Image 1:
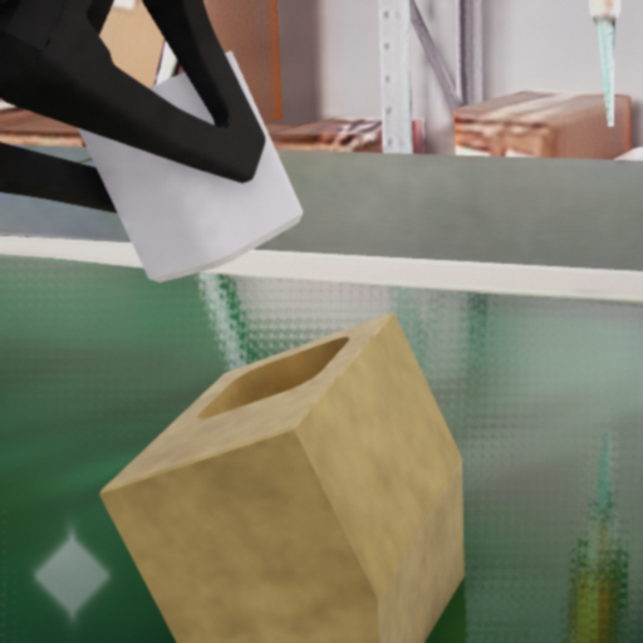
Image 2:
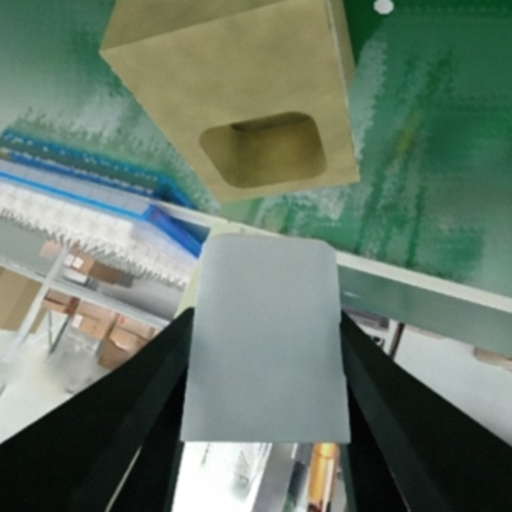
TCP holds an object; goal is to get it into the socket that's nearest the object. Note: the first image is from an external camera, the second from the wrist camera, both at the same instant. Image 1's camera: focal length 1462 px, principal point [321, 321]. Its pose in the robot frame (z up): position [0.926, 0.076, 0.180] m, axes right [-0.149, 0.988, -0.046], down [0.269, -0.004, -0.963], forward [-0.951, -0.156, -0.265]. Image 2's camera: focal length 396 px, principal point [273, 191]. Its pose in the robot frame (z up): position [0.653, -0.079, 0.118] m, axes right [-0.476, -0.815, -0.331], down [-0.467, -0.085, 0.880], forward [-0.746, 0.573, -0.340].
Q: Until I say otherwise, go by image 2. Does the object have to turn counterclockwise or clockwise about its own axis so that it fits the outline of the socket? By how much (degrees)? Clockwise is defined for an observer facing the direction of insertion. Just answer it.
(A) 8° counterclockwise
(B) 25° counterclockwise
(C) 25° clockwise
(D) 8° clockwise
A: B
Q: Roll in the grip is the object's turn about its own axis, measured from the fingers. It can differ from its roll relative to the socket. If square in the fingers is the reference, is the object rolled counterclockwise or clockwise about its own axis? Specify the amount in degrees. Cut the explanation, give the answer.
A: Clockwise, 8°
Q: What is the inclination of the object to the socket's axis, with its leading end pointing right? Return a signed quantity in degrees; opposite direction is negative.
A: 1
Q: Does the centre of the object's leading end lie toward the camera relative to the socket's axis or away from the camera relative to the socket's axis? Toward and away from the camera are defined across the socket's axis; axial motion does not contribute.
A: Away
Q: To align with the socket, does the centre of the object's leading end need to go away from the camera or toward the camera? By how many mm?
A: Toward, 5.0 mm
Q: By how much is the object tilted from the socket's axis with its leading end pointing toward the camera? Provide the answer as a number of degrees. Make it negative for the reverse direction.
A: 1
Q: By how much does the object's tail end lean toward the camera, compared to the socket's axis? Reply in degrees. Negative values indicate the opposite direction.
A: -1
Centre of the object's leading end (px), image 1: [228, 251]
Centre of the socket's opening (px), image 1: [273, 377]
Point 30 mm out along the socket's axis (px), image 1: [225, 277]
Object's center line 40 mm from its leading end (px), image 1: [164, 112]
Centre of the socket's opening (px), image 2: [266, 155]
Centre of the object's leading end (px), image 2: [265, 257]
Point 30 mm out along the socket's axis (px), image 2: [266, 234]
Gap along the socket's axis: 35.4 mm
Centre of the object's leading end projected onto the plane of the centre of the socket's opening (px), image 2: [265, 163]
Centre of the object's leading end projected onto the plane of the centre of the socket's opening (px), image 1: [285, 369]
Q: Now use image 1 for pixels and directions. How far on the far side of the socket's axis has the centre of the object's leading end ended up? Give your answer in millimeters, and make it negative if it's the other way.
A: 3.3
